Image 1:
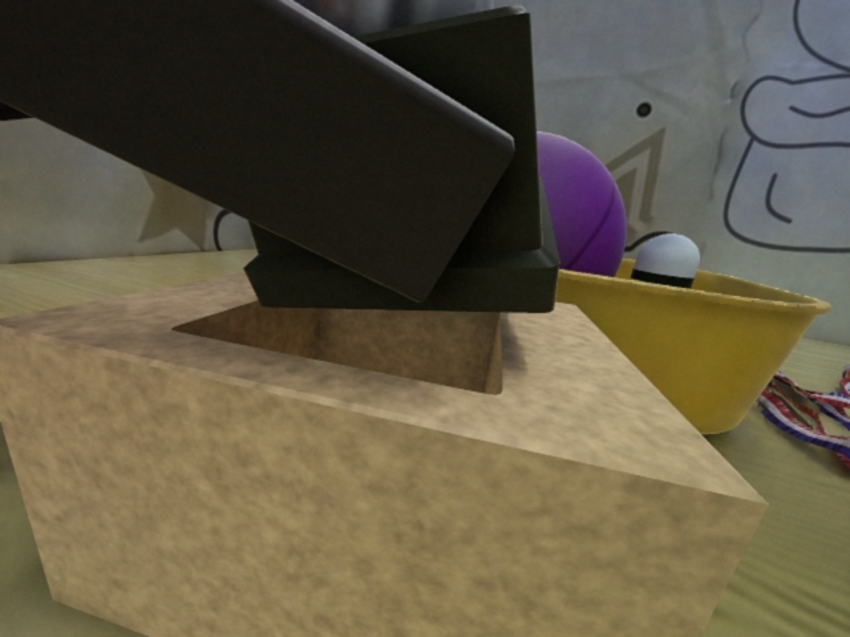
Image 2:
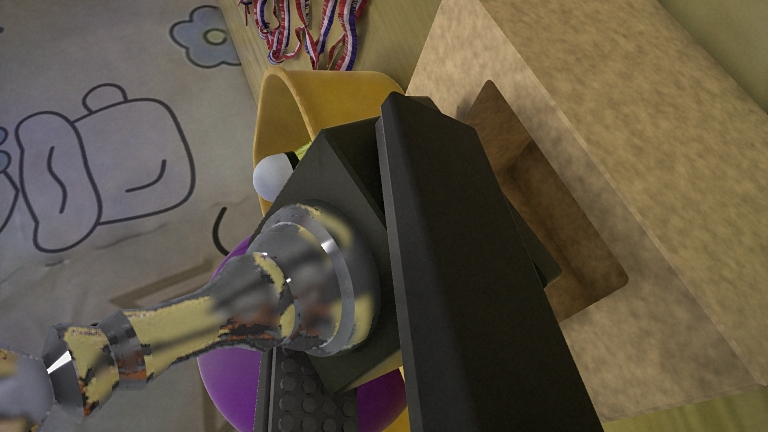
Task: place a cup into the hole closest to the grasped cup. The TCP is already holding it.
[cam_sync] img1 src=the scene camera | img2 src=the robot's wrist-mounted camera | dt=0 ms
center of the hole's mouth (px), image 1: (375, 317)
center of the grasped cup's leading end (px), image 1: (421, 249)
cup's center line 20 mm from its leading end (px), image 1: (407, 149)
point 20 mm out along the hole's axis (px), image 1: (383, 219)
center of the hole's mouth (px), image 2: (500, 225)
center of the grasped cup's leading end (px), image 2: (428, 234)
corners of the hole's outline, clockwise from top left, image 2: (488, 75), (632, 281), (510, 350), (423, 192)
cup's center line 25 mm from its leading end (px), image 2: (360, 260)
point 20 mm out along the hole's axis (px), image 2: (432, 248)
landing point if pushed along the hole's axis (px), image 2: (474, 219)
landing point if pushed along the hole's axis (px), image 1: (414, 312)
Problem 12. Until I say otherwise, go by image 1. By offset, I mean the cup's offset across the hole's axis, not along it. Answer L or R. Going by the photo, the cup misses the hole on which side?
R
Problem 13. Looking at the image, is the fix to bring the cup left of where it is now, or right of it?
The fix is to bring it left.
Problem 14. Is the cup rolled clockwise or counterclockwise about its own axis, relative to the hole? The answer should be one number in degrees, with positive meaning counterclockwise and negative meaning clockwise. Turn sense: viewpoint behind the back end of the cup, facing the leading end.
-1
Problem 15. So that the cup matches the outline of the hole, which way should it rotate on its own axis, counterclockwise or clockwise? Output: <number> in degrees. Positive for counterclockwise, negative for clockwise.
1
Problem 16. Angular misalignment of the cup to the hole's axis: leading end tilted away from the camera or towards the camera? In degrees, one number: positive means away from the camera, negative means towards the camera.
18
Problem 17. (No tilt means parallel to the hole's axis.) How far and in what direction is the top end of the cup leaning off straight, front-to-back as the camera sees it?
18° toward the camera
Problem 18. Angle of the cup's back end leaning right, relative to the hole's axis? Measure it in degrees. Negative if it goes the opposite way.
-14
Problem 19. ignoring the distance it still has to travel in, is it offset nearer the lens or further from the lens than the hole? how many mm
further from the lens, 6.3 mm
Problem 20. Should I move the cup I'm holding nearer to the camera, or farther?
I should move it nearer.
